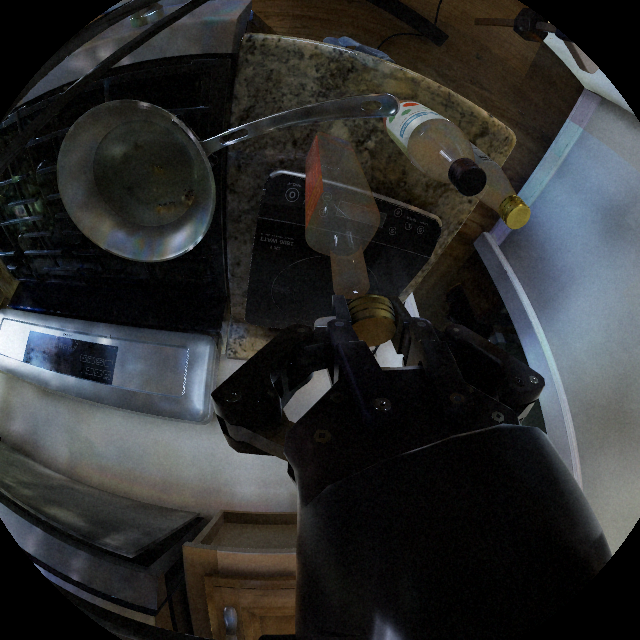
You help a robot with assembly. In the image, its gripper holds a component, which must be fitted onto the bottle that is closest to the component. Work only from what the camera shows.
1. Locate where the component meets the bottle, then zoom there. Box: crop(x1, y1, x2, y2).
crop(300, 200, 430, 330)
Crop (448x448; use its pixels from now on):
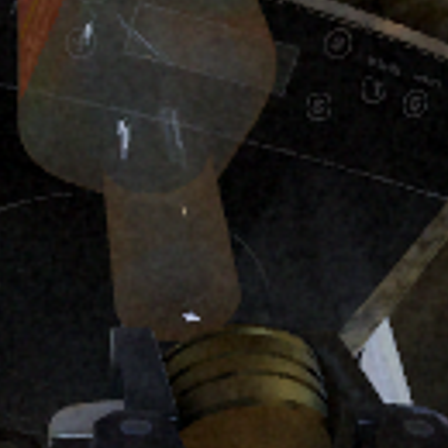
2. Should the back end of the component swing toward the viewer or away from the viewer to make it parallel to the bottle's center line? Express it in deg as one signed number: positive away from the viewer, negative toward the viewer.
6
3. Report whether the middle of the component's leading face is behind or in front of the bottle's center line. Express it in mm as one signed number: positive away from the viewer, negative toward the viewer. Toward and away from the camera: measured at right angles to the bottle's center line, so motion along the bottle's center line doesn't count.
-2.7
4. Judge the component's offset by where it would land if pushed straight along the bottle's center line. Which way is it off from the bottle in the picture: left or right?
Right
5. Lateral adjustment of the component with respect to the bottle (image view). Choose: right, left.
Left
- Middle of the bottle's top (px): (178, 302)
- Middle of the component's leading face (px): (234, 383)
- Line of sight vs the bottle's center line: 51°
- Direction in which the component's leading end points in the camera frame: [-0.01, -0.79, 0.62]
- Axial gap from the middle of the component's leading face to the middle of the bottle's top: 22.6 mm
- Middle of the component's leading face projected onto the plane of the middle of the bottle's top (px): (216, 287)
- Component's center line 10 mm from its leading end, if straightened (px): (242, 431)
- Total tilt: 6°
